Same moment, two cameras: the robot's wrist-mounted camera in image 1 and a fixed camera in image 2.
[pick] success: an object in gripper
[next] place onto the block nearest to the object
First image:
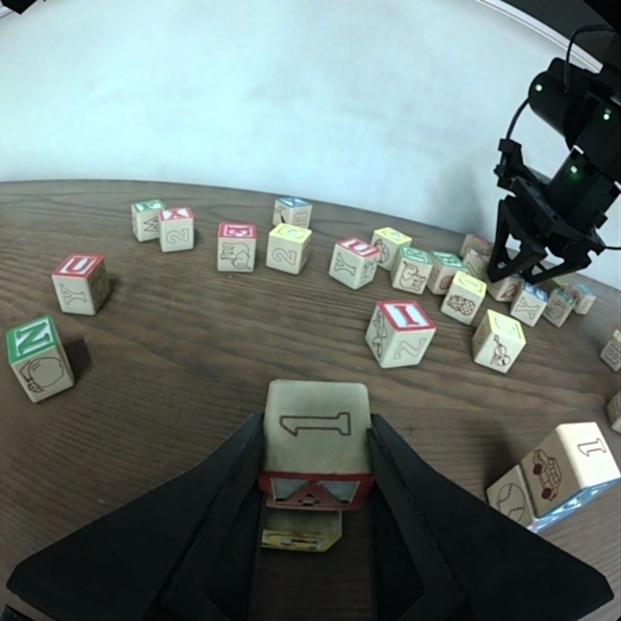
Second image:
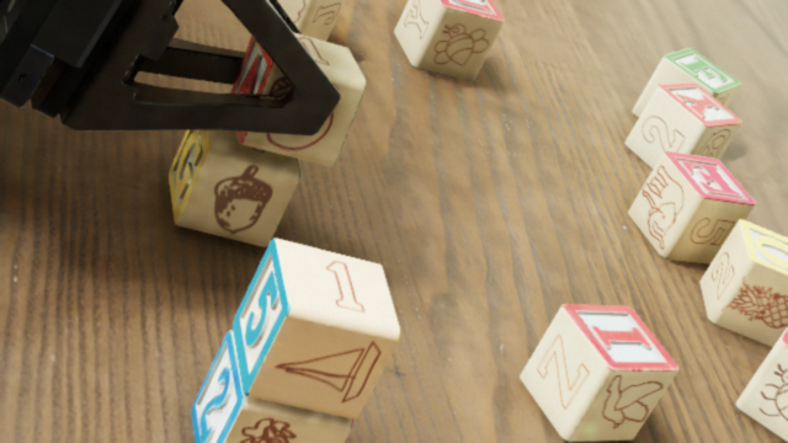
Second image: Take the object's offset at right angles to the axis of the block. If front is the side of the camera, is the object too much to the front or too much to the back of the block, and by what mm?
Too much to the front, 1.2 mm.
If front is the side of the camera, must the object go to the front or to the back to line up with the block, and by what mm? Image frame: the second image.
To the back, 1.2 mm.
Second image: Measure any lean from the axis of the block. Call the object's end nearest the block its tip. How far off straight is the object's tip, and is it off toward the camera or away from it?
7°, toward the camera
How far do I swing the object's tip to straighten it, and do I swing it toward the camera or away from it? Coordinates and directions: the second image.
7°, away from the camera
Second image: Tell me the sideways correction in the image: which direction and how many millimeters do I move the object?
Left, 8.0 mm
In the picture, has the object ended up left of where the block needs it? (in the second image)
No
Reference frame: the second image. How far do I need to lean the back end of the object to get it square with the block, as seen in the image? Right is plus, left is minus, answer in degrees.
3°
